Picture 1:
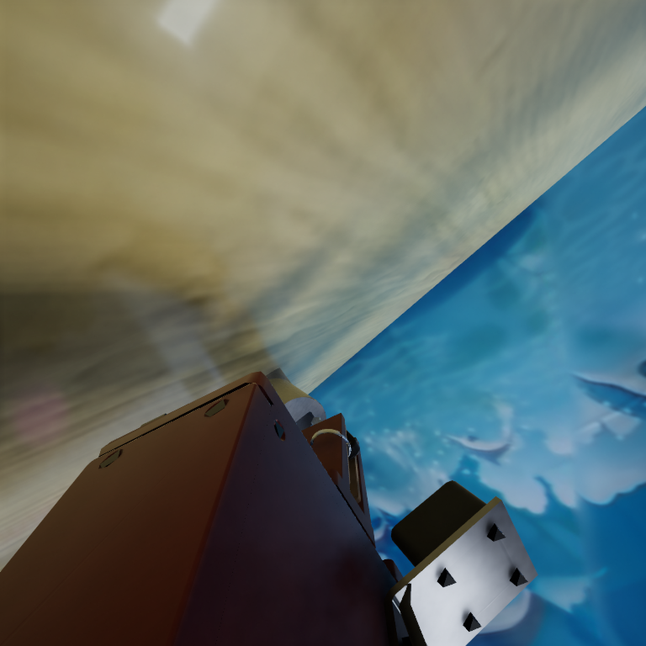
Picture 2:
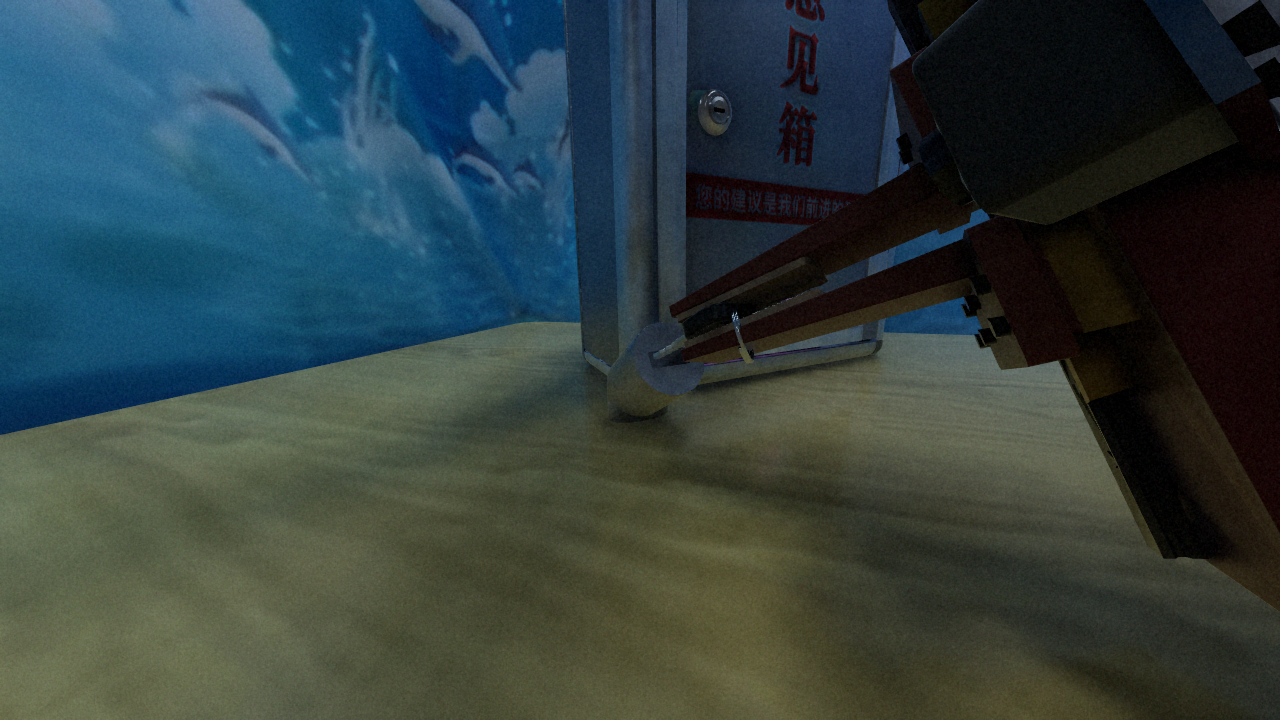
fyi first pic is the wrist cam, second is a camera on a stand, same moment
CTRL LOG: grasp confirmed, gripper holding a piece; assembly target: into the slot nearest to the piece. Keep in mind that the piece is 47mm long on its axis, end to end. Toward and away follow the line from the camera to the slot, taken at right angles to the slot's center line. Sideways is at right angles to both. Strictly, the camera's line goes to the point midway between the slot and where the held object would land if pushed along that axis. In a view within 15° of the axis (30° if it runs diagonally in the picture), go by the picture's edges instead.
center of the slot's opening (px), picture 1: (299, 426)
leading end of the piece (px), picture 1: (314, 418)
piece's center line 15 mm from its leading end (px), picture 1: (321, 431)
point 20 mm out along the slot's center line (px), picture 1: (317, 441)
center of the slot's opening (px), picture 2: (670, 357)
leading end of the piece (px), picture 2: (654, 357)
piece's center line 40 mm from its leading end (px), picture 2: (732, 315)
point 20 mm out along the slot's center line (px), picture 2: (694, 337)
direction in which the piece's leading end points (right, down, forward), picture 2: [-0.53, 0.30, 0.79]
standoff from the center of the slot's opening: 2.6 mm
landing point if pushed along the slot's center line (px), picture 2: (651, 360)
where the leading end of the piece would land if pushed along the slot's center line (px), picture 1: (312, 416)
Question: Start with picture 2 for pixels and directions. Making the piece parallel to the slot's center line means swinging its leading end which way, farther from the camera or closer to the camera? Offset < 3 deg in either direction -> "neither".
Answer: farther
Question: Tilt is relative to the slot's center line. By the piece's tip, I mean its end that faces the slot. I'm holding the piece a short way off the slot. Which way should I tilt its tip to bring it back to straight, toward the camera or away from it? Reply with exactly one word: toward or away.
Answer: away
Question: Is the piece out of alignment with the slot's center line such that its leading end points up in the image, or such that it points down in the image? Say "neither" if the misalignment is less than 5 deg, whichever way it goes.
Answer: up
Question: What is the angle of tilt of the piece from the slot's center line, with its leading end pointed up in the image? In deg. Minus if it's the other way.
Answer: 9
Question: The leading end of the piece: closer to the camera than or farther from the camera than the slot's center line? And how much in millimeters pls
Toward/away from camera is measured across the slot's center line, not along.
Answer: closer, 6.9 mm
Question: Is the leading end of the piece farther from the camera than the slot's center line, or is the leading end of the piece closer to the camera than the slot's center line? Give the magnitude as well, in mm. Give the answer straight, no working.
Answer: closer, 6.9 mm
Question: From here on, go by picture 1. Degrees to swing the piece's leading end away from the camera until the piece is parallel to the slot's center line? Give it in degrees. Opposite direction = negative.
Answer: -7
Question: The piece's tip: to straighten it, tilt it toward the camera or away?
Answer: Toward, by 7°.
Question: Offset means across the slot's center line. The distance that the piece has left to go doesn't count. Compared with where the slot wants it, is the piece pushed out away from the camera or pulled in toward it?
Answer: Pushed out
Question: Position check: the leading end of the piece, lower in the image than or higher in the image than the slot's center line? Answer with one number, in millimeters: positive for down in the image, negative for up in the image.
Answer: -7.6
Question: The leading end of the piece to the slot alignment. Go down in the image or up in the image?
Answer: down
